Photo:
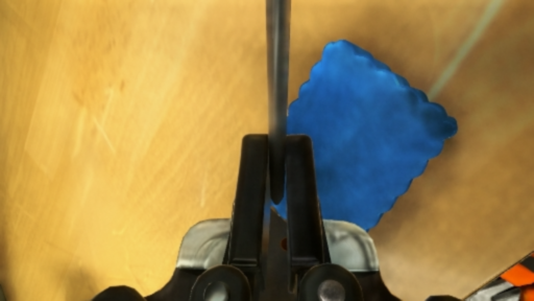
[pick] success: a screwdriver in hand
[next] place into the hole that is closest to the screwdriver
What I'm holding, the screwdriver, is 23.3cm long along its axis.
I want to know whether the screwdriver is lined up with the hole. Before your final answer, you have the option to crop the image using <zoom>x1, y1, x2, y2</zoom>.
<zoom>180, 140, 340, 300</zoom>
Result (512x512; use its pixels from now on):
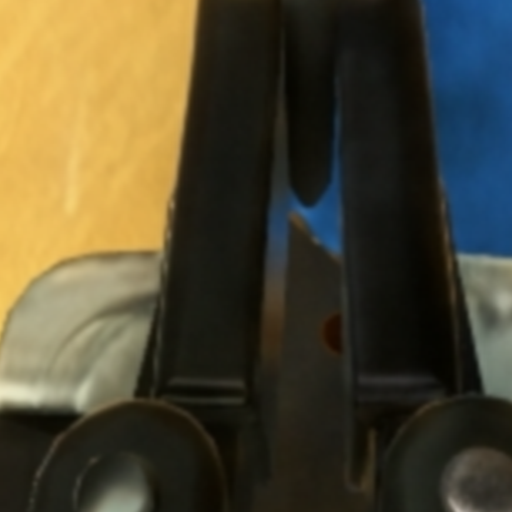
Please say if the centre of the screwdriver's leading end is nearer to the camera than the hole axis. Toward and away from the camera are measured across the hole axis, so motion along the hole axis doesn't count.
Yes
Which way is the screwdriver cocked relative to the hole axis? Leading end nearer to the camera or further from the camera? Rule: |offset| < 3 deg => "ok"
Further
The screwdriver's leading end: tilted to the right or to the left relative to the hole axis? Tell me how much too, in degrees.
Right, 1.0 deg
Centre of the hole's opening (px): (348, 332)
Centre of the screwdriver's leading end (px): (309, 201)
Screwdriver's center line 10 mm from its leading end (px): (307, 140)
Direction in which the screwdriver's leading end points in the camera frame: [0.04, 0.69, 0.72]
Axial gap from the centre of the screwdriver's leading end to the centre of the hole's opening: 27.4 mm
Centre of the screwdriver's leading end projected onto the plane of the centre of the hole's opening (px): (306, 362)
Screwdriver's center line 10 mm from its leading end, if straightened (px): (310, 128)
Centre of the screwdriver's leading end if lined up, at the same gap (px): (357, 172)
